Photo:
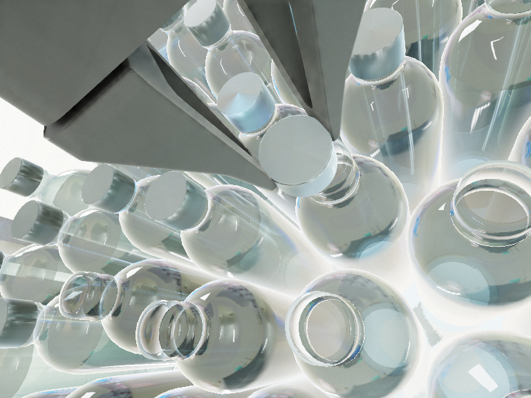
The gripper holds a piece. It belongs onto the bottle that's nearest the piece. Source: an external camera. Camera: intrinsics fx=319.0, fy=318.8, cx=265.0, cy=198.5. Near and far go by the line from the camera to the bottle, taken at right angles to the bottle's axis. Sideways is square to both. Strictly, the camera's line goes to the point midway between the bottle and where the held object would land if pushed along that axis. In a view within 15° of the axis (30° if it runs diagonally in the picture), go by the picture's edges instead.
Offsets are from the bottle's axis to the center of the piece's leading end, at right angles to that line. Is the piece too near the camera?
Yes
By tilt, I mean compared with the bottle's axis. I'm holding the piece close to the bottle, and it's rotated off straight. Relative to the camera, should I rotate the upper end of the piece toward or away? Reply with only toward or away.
away
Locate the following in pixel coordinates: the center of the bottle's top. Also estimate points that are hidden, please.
(320, 160)
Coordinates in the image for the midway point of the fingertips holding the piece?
(297, 155)
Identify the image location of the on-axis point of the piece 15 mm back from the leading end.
(294, 150)
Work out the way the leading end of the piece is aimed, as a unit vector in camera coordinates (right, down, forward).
[0.31, 0.25, 0.92]
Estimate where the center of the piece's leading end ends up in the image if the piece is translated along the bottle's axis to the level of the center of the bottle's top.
(307, 171)
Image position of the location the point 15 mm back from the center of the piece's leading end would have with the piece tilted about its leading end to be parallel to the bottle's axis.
(289, 146)
